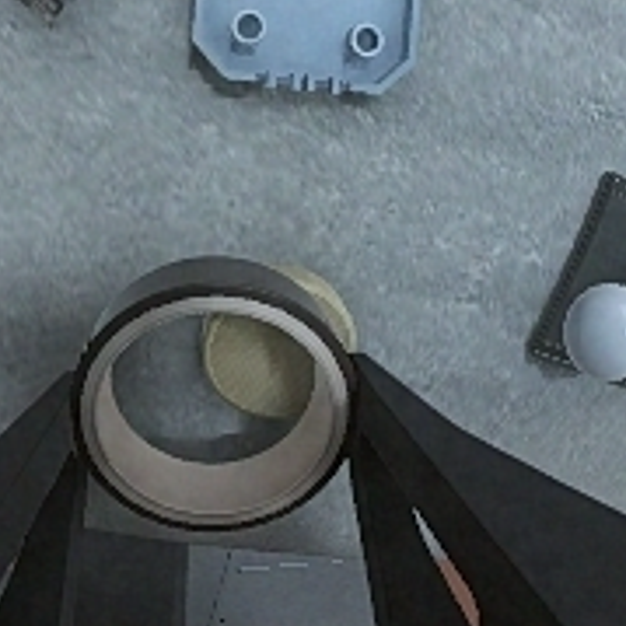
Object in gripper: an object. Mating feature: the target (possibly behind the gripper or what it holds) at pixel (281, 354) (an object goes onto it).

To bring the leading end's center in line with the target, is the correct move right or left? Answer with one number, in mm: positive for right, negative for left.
13.9
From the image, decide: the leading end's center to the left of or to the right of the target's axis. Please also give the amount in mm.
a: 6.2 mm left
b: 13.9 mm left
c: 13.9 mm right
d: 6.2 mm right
b
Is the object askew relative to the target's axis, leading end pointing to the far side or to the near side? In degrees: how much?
Far side, 1 degree
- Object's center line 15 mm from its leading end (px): (214, 416)
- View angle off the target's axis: 26 degrees
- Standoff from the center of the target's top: 9.5 mm
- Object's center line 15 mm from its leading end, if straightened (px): (214, 418)
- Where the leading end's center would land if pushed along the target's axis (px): (212, 357)
